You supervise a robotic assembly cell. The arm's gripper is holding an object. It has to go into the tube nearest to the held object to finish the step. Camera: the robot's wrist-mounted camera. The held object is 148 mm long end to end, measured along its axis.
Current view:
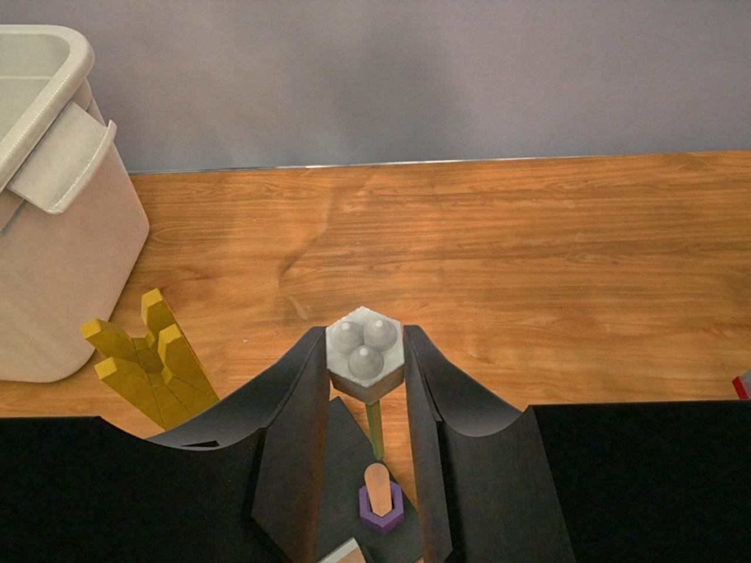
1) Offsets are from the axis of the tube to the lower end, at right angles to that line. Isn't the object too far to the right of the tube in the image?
Yes

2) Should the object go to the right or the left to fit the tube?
It should go to the left.

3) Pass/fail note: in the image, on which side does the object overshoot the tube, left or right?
Right

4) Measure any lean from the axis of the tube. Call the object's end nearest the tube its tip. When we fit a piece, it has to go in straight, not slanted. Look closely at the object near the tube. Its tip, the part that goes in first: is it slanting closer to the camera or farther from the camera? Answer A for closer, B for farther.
B

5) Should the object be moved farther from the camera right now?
No
